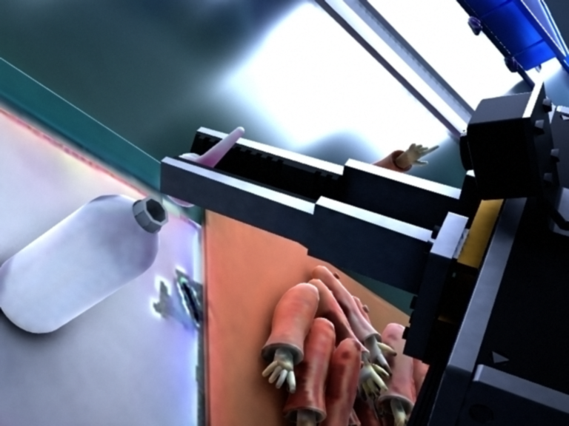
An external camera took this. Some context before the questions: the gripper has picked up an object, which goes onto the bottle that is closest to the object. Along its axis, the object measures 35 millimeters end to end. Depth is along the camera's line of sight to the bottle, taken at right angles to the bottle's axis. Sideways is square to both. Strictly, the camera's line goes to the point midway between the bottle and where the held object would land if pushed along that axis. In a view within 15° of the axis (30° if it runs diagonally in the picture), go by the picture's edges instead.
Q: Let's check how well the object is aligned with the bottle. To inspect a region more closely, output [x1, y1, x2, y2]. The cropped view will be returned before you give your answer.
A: [100, 80, 280, 260]
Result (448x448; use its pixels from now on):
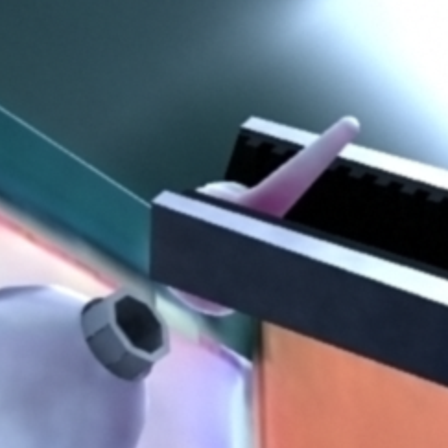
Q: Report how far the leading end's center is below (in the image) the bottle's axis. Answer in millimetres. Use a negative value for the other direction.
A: -2
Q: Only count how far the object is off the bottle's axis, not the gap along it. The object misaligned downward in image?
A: No
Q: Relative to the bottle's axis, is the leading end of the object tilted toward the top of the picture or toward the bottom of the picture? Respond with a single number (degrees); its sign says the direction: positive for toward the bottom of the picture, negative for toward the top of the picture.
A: 6.9
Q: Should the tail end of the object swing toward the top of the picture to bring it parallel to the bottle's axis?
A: No
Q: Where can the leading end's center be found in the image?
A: (195, 270)
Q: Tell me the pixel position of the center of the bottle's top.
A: (138, 324)
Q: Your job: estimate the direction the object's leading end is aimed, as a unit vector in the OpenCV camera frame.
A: [-0.67, 0.55, 0.50]
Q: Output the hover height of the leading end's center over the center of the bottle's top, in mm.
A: 13 mm
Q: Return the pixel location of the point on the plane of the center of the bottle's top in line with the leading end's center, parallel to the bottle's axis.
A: (133, 313)
